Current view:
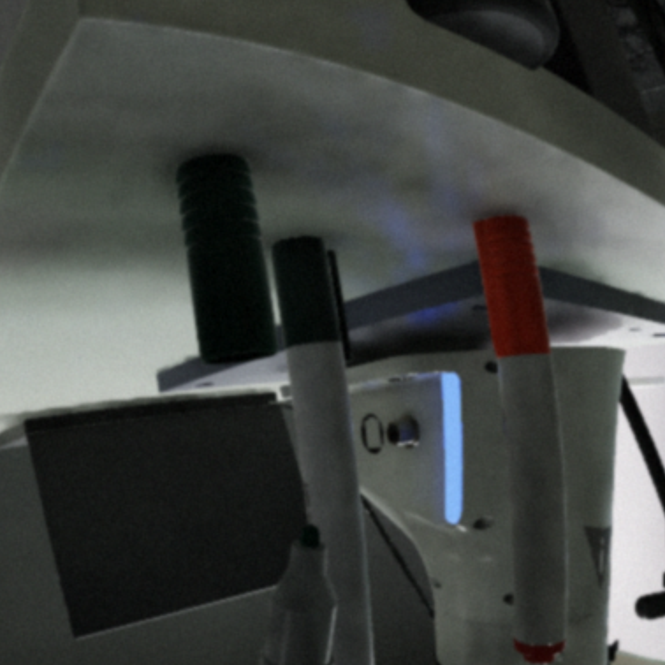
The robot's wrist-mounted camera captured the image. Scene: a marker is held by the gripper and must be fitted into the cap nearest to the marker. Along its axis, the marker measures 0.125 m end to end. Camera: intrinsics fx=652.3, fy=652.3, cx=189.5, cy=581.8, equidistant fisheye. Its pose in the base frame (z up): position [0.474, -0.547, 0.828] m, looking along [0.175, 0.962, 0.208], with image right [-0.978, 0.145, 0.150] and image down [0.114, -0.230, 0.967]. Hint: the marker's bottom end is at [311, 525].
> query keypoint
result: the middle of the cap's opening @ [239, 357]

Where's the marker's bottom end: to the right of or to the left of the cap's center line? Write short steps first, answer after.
Leading end at [311, 525], cap at [239, 357]
Gap along the axis ≈ 35.6 mm
Pushed straight in, it lands at [286, 348]
Its miss has a component of 47.7 px to the right
Scale that way ≈ 5.02 px/mm
Offset = 47.7 / 5.02 = 9.5 mm
Answer: right
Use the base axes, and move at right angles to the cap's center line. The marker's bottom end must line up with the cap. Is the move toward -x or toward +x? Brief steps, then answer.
Move to the right ≈ -9.5 mm, along [-1.00, 0.02, 0.00]
Move away from the viewer ≈ 2.8 mm, along [0.02, 1.00, 0.00]
x: -9.5 × -1.0 + 2.8 × 0.02 = 9.6 mm
Answer: +x
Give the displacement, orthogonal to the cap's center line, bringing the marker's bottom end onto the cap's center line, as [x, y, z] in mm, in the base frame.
[9.5, 2.6, 0.0]
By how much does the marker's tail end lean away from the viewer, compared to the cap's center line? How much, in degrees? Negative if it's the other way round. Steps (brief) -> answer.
If it were straight, the marker would be seen about 99° from end-on
It's seen about 109° from end-on
Its tail end leans 109 - 99 = 10° away from the viewer, so its leading end points toward the viewer
Answer: 10
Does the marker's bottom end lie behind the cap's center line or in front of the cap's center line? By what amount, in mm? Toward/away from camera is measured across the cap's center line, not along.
Unclear from this view: somewhere between 5.0 mm in front and 7.0 mm behind. A closer look or another angle would help.
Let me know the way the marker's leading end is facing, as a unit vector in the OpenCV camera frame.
[0.02, -0.91, -0.41]
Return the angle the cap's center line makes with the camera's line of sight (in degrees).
83
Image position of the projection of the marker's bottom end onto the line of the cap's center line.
[264, 529]
